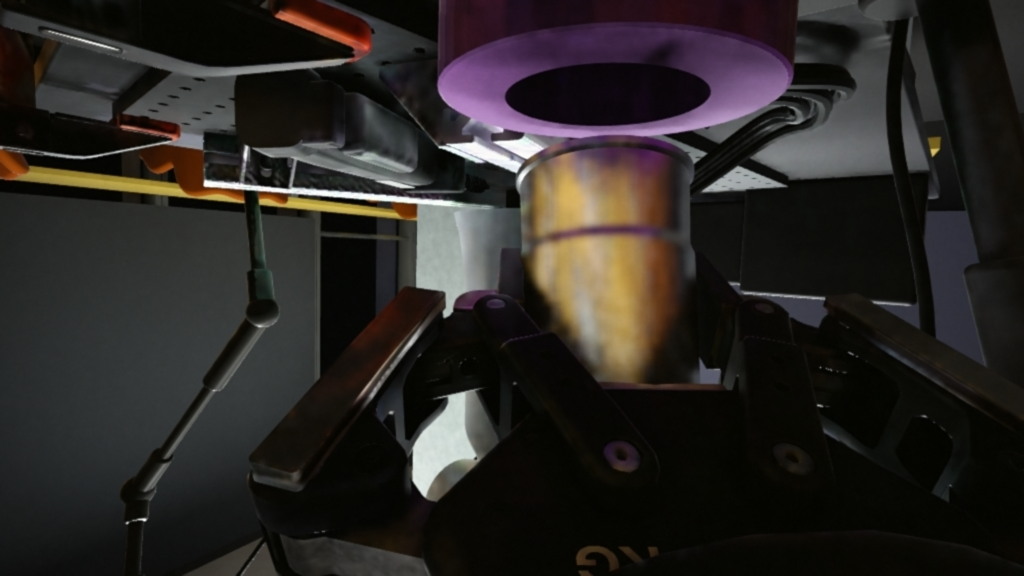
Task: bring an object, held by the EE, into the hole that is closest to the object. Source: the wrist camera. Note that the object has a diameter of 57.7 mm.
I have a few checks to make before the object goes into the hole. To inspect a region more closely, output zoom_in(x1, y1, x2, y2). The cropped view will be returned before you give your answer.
zoom_in(370, 0, 840, 470)
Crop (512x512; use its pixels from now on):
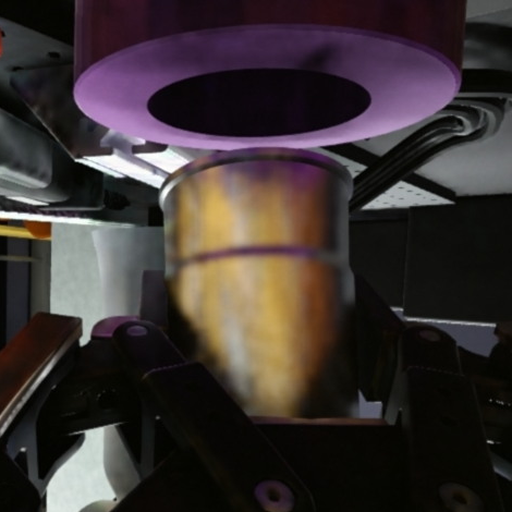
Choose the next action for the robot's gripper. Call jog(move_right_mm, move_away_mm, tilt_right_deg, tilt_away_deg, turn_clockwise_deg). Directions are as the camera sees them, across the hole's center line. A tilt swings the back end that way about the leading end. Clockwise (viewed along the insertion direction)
jog(-0.5, -18.1, -3, 16, 0)
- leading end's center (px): (252, 195)
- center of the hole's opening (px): (254, 109)
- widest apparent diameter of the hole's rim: 224 px
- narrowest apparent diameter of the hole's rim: 69 px
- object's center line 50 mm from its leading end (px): (256, 357)
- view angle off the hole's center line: 73.3°
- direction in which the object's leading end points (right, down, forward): [0.02, -0.98, 0.22]
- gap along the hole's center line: 20.3 mm
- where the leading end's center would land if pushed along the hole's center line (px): (255, 127)
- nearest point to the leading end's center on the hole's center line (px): (251, 185)
